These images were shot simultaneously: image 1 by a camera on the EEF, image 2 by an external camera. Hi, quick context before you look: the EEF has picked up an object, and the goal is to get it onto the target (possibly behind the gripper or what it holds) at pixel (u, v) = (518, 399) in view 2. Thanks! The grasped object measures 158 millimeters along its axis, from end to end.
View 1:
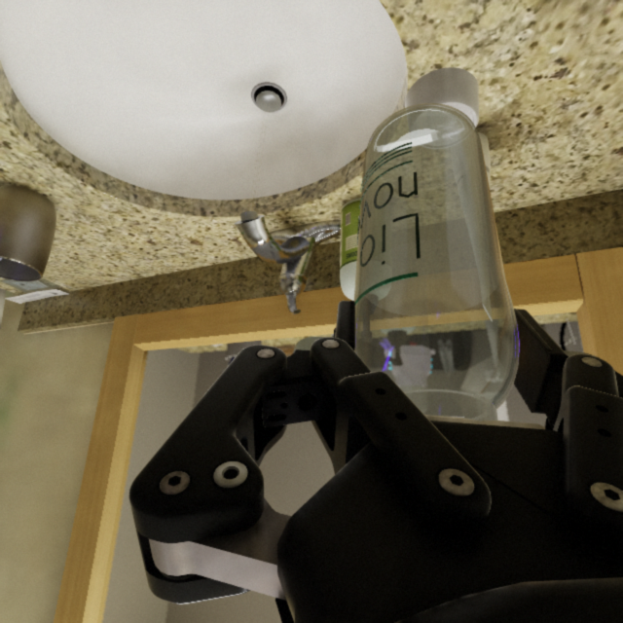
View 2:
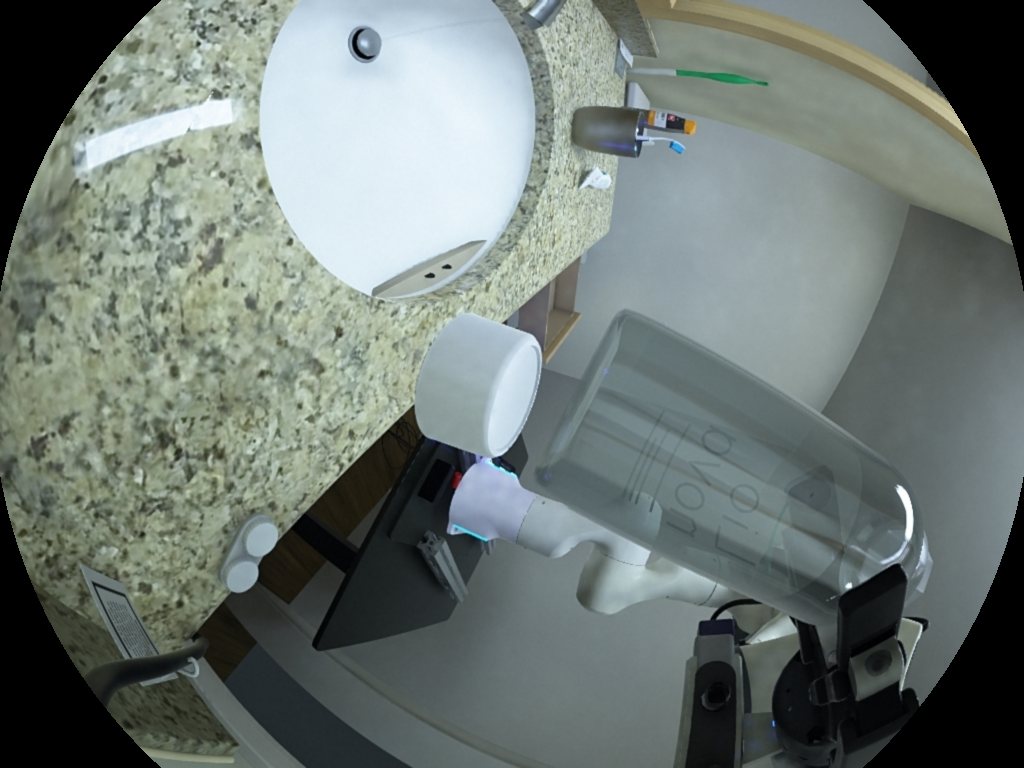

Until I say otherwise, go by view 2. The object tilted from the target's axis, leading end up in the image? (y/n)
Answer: Yes

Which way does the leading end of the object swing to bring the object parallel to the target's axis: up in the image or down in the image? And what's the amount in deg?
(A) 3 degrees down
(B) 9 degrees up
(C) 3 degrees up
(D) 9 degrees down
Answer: D

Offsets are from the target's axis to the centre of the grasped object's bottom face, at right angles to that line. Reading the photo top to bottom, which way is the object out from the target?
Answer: Toward the top

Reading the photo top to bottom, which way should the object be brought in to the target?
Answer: Toward the bottom

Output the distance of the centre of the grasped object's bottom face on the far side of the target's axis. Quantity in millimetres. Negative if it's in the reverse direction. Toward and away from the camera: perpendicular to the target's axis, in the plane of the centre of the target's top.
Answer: 10

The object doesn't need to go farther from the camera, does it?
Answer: No, it doesn't.

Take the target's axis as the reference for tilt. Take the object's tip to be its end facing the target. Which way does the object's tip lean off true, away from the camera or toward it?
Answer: Toward

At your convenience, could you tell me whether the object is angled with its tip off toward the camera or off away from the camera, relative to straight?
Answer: Toward
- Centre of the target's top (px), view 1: (443, 127)
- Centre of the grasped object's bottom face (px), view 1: (420, 151)
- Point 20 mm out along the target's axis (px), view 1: (446, 160)
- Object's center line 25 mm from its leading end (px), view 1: (422, 187)
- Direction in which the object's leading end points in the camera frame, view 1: [0.10, -0.86, 0.49]
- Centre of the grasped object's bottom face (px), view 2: (577, 394)
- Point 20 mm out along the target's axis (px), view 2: (591, 424)
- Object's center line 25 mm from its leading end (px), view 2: (656, 436)
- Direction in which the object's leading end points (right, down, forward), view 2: [-0.86, -0.46, 0.22]
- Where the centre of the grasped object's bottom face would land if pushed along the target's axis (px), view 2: (535, 381)
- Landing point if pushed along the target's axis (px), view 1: (419, 131)

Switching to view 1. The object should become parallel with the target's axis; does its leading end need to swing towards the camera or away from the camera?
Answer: Towards

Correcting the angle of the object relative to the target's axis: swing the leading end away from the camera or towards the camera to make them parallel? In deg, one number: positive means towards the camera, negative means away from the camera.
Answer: 11

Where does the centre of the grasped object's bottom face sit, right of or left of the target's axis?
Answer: Left

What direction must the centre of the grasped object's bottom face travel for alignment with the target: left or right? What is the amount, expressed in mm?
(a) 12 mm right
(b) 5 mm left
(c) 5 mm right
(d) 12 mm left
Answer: a
